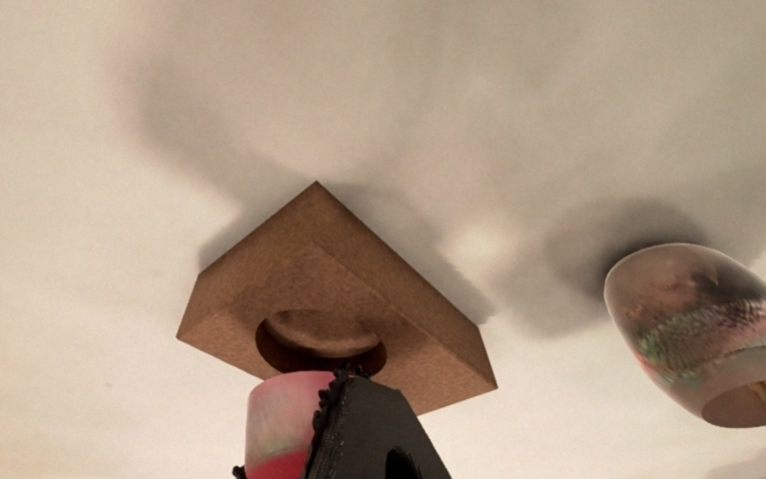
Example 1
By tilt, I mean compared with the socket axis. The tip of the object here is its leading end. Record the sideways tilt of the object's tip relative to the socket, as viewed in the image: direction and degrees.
Left, 7.7°
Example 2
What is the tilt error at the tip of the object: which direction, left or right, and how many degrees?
Left, 7.7°
